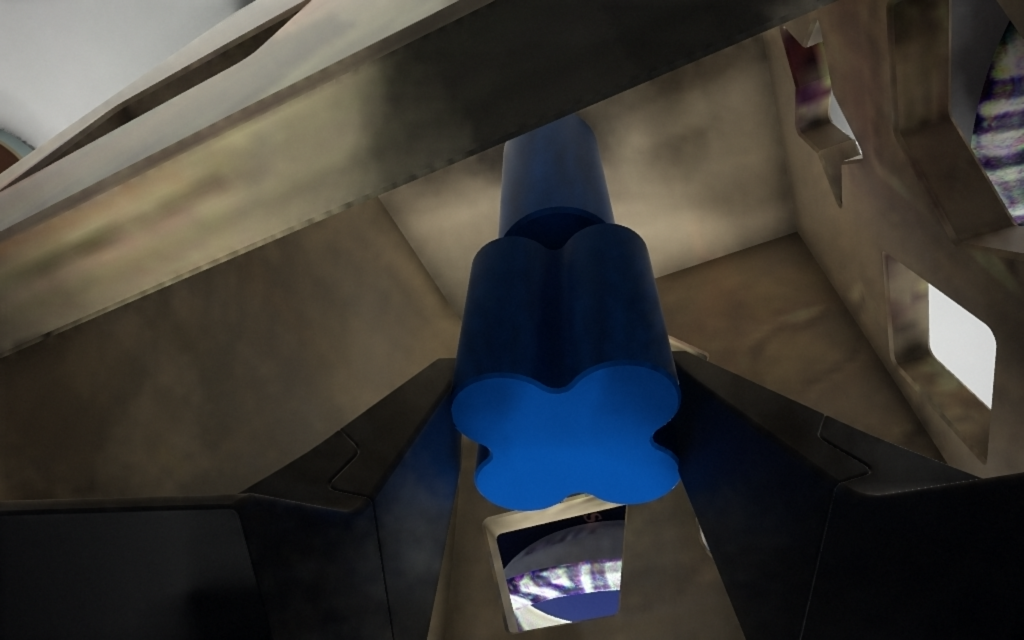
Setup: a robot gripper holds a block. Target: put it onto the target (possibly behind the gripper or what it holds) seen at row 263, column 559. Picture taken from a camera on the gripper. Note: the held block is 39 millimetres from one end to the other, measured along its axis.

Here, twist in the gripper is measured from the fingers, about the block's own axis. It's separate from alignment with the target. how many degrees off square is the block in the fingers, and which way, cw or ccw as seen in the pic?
9° ccw

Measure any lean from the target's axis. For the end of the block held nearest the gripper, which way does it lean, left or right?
left

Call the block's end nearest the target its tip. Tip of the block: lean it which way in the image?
Left
